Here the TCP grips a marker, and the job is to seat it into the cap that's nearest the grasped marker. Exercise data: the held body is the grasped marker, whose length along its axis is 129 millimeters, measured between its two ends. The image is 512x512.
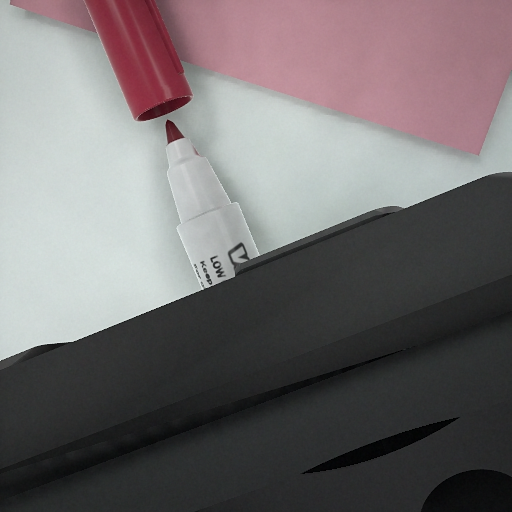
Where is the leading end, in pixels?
(167, 119)
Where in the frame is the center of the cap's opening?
(164, 109)
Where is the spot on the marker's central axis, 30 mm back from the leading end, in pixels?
(214, 233)
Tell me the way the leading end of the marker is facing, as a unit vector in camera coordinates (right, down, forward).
[-0.38, -0.92, -0.05]
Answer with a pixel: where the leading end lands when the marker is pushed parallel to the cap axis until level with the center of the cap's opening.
(163, 109)
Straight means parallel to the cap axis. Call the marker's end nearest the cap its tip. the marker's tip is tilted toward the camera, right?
no
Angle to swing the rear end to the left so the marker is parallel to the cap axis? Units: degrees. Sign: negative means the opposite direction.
-1
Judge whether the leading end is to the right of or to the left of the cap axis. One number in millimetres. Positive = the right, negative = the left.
-0.3
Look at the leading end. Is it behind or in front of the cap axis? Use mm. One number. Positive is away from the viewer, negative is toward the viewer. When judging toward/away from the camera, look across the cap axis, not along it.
+0.3
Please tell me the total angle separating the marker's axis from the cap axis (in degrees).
6°
